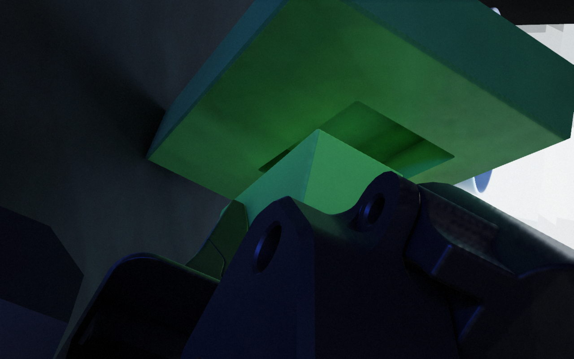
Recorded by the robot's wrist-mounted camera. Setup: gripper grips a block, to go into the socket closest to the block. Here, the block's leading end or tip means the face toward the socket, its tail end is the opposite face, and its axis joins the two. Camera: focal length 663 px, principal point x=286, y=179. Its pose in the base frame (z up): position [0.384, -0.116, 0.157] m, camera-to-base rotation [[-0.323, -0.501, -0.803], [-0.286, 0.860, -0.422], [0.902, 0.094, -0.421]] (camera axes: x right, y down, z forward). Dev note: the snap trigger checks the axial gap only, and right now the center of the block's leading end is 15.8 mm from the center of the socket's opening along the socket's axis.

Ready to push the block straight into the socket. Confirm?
No. Tilt the block's tail end 4 degrees left and 8 degrees away from the camera, pivoting on its leading end. Shift the block 9.6 mm right and 3.9 mm away from the camera. Then slide it straight in.
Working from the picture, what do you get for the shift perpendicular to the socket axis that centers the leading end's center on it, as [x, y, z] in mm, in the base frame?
[-7.5, 0.0, 7.2]
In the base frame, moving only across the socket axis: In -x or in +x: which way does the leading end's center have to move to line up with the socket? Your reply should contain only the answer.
-x
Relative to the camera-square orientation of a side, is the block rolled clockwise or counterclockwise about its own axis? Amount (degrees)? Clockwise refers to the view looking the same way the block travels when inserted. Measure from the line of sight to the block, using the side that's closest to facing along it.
clockwise, 25 degrees
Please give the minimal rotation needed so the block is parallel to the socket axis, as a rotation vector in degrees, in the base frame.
[-7, 0, 6]
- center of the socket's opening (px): x=345, y=163
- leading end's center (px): x=304, y=193
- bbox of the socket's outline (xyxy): [257, 99, 456, 210]
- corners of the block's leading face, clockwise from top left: x=221, y=209, x=317, y=126, x=404, y=174, x=294, y=243
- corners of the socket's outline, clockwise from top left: x=257, y=169, x=357, y=99, x=456, y=156, x=337, y=210
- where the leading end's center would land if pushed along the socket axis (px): x=318, y=149
